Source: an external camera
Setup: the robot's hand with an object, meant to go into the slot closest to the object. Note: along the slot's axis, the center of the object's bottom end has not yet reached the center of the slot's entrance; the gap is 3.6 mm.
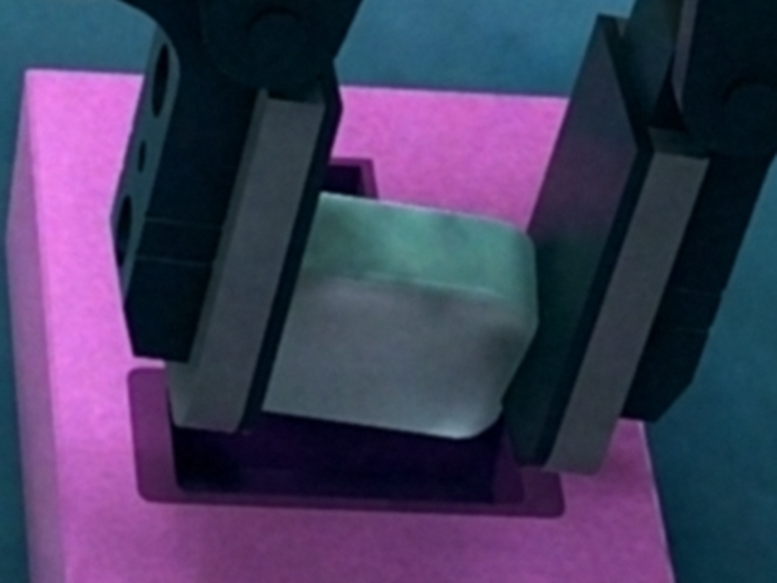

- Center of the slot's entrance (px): (345, 441)
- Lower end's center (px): (349, 381)
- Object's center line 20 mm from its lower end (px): (403, 251)
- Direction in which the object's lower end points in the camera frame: [-0.27, 0.55, 0.79]
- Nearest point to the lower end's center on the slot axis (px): (350, 412)
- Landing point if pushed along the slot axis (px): (344, 411)

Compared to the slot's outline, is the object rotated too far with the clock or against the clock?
with

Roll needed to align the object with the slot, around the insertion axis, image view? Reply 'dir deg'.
ccw 2

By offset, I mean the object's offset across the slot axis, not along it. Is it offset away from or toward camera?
Away

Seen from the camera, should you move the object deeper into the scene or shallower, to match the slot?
Shallower

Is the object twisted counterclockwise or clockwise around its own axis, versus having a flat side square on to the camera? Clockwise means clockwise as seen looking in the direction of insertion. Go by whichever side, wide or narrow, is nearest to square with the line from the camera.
Counterclockwise

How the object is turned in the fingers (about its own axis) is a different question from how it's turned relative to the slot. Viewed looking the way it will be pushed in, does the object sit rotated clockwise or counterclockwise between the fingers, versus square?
clockwise

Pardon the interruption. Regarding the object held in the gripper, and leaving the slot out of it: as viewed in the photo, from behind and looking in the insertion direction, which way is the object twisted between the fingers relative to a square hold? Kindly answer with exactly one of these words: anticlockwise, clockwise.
clockwise

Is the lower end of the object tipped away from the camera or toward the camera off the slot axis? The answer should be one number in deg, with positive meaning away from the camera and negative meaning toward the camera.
11

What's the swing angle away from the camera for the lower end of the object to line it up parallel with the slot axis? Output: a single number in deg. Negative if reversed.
-11

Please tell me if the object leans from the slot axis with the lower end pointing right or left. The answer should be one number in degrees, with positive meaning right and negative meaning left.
-8
